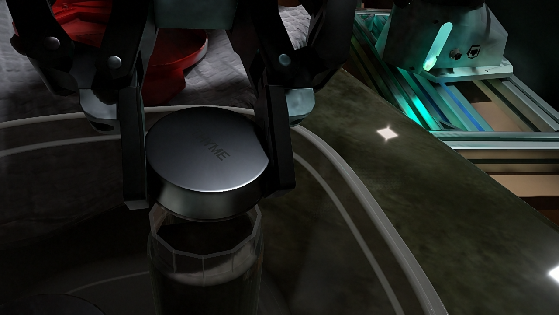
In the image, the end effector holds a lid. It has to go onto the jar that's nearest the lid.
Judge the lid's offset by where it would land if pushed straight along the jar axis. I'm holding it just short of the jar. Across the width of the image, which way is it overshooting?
To the right.
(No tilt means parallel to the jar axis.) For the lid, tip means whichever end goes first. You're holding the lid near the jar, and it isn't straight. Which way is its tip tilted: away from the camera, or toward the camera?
away
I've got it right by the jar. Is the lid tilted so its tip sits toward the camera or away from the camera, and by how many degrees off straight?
Tip away from the camera, 7°
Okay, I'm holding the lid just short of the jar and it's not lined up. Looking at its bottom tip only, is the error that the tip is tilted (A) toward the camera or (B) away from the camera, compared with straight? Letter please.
B
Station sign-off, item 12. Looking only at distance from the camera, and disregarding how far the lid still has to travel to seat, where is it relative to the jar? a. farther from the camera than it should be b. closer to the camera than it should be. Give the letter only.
a
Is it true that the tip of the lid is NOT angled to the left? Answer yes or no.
no
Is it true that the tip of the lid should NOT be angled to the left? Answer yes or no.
yes
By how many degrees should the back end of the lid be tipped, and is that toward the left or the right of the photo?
3°, toward the left.
